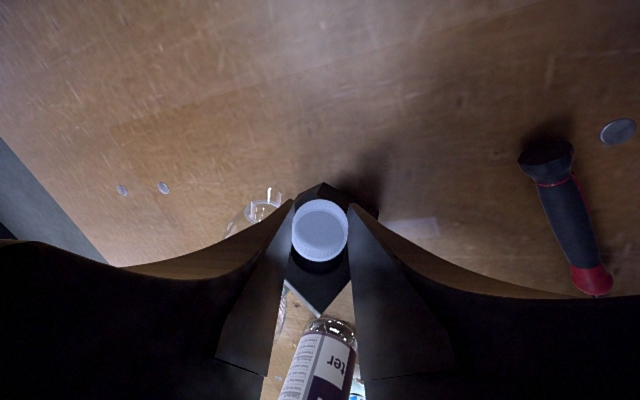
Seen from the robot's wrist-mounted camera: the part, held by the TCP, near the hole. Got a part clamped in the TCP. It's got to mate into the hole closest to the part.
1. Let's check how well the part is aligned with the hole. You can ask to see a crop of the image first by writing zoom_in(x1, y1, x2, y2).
zoom_in(250, 180, 370, 300)
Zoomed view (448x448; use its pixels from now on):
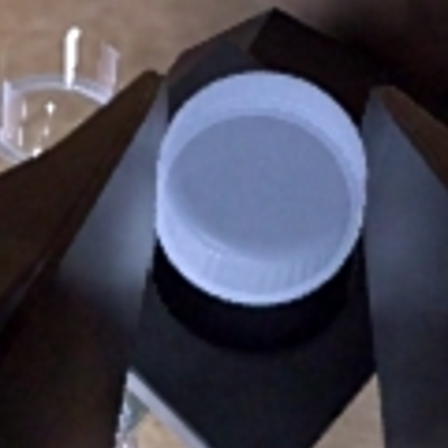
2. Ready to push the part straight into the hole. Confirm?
Not yet. Shift the part 1 mm to the right and 2 mm toward the viewer. Then guide it straight in.
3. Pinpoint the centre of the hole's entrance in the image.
[254, 248]
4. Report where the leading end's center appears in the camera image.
[257, 200]
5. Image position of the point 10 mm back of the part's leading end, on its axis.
[262, 172]
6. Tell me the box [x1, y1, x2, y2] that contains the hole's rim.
[149, 153, 357, 354]
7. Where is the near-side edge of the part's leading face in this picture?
[239, 302]
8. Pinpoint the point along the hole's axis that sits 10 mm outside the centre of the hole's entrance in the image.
[258, 225]
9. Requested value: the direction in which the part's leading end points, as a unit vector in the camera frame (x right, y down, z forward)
[-0.07, 0.46, 0.88]
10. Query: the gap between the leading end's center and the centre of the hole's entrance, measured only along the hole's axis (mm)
13 mm
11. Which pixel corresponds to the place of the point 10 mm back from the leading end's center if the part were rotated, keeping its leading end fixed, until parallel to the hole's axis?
[261, 172]
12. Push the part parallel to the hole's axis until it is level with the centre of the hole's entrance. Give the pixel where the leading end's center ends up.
[251, 231]
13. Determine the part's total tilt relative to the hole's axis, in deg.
1 deg
